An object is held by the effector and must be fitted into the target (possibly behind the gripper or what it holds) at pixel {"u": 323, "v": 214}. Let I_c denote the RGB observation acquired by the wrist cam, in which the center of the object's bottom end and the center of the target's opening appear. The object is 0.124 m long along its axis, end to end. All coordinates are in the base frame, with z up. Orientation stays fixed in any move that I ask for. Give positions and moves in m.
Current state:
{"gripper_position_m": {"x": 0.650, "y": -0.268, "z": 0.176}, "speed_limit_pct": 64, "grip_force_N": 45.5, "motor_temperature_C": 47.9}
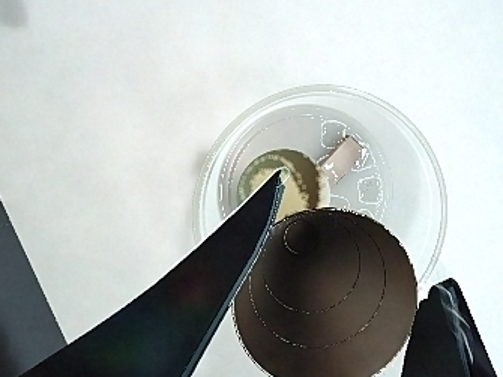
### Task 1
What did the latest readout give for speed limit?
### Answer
64%
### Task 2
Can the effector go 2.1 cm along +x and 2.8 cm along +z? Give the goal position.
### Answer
{"x": 0.671, "y": -0.268, "z": 0.204}
